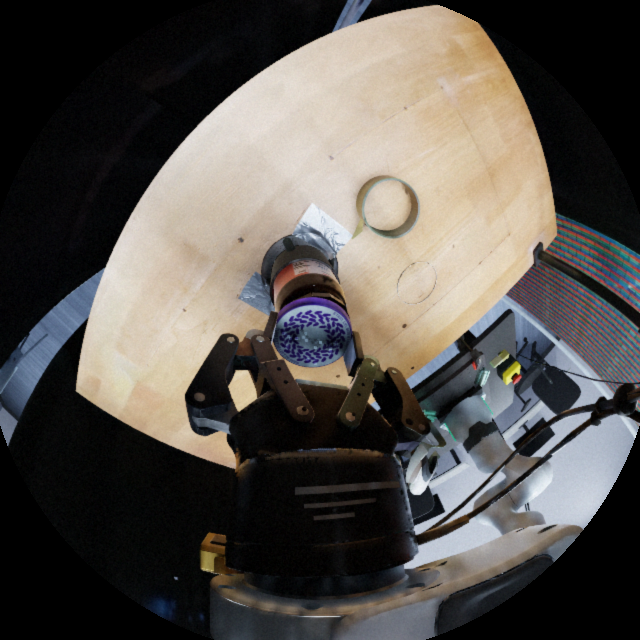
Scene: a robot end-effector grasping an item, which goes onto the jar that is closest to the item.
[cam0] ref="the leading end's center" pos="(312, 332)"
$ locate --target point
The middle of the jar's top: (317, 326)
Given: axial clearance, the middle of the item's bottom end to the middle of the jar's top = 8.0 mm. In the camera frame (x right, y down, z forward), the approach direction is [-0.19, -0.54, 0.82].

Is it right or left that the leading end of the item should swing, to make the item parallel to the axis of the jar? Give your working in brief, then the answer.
Leading end at (312, 332)
10 mm back along its center line: (312, 339)
If it were straight, that would be at (314, 339)
The difference has a component of 1.7 px left
At about 1.25 px/mm, that's 1.7 / 1.25 = 1.4 mm
Its tail end leans asin(1.4 / 10) = 8° that way, so its leading end points right
=> left
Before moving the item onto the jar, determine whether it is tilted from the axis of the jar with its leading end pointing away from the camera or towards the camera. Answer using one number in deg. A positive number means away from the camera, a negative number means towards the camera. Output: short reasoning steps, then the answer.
Leading end at (312, 332)
10 mm back along its center line: (312, 339)
If it were straight, that would be at (314, 339)
The difference has a component of 0.4 px towards the camera
At about 0.97 px/mm, that's 0.4 / 0.97 = 0.4 mm
Its tail end leans asin(0.4 / 10) = 2° that way, so its leading end points away from the camera
=> +2
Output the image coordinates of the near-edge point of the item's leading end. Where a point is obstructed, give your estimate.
(302, 298)
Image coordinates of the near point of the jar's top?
(308, 297)
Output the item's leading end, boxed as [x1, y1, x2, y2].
[272, 296, 351, 361]
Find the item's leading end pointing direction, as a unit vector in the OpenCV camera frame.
[-0.05, -0.54, 0.84]
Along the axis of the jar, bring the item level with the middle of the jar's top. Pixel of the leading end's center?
(310, 327)
